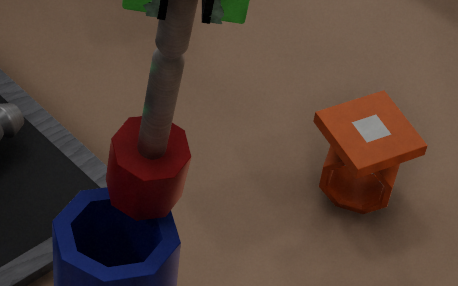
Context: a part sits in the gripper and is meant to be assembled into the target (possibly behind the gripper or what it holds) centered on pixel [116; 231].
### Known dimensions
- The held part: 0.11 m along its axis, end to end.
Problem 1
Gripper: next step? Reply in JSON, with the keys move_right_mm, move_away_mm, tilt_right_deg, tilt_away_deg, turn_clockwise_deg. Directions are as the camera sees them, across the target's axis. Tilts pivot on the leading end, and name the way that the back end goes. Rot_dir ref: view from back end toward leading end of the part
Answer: {"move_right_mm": -6.2, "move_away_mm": -10.6, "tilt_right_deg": -3, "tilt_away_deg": 12, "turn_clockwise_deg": 0}
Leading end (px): (143, 188)
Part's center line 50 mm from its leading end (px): (164, 81)
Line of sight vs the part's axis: 29°
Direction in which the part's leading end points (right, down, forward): [-0.26, 0.41, 0.87]
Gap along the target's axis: 5.0 mm
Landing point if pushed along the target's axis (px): (142, 200)
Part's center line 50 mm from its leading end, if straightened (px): (152, 43)
